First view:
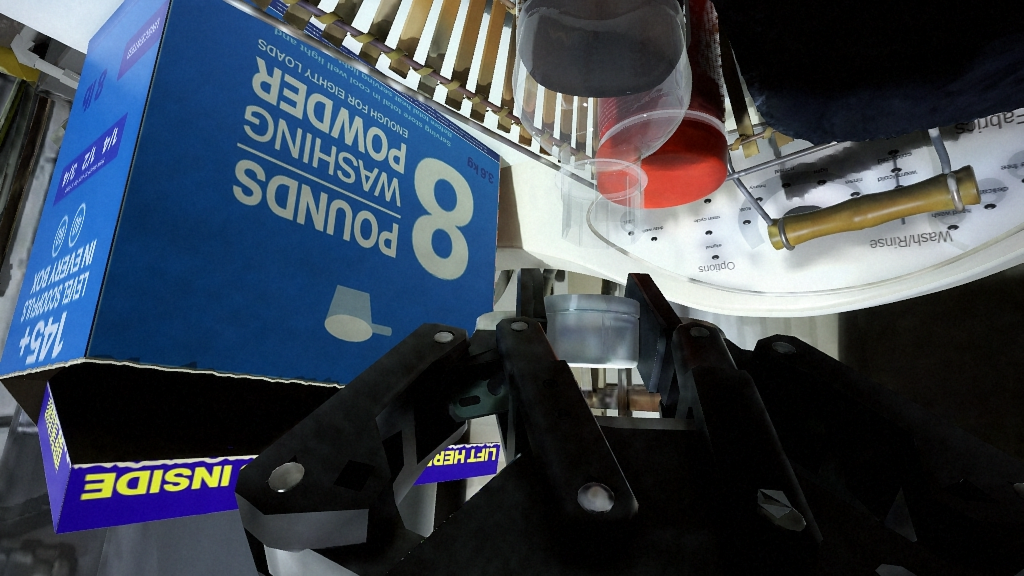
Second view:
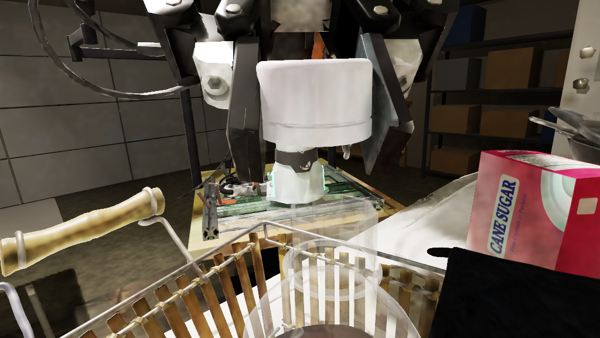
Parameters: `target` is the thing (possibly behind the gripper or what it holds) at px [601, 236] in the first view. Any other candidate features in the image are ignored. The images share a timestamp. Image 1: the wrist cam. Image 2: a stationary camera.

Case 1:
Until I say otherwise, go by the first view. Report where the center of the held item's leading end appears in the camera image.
[588, 302]

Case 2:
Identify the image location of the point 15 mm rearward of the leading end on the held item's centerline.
[587, 351]

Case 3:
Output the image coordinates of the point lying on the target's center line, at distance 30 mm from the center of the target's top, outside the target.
[600, 327]

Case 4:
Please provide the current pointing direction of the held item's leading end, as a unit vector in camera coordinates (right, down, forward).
[0.05, -0.98, 0.18]

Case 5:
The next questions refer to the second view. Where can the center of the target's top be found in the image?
[331, 208]

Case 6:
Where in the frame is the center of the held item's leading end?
[314, 132]

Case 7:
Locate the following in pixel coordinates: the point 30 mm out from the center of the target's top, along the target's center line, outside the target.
[330, 106]

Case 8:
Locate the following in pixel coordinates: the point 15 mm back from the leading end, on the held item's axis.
[313, 77]

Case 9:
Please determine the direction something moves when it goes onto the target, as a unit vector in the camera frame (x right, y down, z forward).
[0.04, 0.96, 0.26]

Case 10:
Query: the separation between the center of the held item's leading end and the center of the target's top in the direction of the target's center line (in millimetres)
23 mm

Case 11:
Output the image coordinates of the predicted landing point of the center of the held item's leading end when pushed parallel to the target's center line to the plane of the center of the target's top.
[316, 207]

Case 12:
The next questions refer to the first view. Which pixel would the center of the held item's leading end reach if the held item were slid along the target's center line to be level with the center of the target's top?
[589, 233]

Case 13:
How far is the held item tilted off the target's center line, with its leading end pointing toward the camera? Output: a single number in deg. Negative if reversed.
4

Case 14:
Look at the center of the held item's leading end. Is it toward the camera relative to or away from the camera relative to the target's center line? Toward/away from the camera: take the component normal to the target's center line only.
Toward

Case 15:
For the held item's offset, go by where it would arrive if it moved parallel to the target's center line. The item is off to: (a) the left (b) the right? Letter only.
a
